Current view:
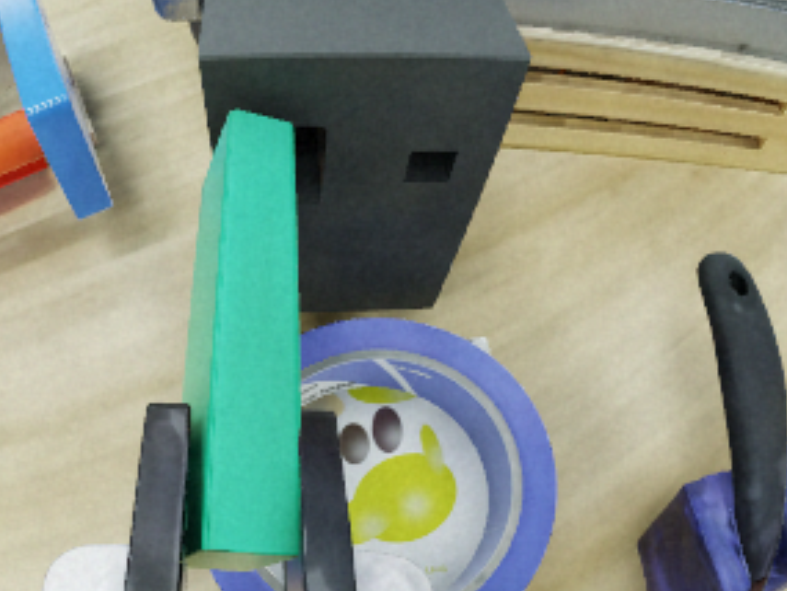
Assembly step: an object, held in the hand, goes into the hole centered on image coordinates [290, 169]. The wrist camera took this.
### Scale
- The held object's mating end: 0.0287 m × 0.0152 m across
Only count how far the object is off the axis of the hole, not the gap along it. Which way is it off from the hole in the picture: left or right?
Left
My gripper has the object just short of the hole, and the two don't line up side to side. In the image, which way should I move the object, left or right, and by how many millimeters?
Right, 11 mm
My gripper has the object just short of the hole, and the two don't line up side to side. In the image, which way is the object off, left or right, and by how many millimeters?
Left, 11 mm
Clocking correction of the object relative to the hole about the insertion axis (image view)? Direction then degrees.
CCW 19 deg
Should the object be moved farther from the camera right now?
Yes
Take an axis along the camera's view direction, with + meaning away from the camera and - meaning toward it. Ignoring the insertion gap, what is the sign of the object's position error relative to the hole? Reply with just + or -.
-
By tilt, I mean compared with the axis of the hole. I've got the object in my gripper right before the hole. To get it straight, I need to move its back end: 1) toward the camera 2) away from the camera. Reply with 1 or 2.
2
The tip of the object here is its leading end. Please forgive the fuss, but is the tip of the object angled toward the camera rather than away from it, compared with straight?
No
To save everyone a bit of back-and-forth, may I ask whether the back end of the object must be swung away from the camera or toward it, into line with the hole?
Away
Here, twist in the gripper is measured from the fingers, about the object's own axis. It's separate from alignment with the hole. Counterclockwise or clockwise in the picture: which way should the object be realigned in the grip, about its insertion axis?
counterclockwise
